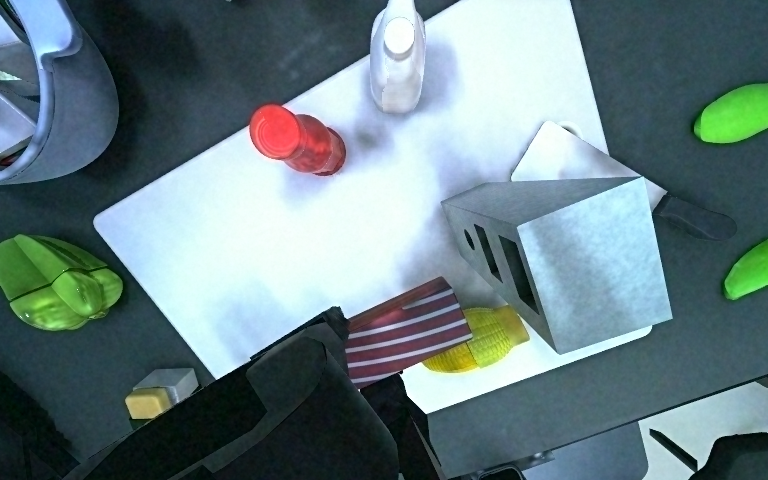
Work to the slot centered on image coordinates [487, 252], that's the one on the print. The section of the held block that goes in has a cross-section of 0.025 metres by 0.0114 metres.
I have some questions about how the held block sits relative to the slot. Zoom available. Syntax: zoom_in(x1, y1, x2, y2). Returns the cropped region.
zoom_in(370, 160, 660, 450)
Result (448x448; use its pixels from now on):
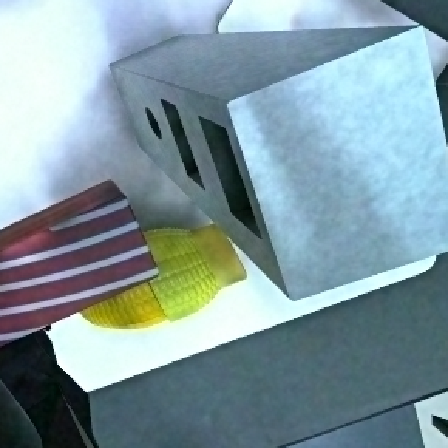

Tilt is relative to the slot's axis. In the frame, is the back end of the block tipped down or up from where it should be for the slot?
down

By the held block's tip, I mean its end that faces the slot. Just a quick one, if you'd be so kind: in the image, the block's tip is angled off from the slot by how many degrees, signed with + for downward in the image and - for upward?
-4°

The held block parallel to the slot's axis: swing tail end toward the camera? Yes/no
No

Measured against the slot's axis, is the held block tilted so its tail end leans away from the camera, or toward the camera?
Toward

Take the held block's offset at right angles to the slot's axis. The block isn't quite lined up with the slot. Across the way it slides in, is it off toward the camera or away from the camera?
toward

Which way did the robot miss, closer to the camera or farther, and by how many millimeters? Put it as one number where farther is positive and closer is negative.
-6.3 mm

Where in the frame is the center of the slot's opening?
(182, 143)

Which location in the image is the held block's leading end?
(136, 225)

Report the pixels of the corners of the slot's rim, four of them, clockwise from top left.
(159, 97), (175, 105), (205, 191), (187, 175)

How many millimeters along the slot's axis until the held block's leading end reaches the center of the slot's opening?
21.1 mm

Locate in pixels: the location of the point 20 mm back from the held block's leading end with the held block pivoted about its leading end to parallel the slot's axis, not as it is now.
(65, 251)

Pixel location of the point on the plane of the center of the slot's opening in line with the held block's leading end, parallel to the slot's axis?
(215, 196)

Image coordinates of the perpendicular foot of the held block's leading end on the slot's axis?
(111, 170)
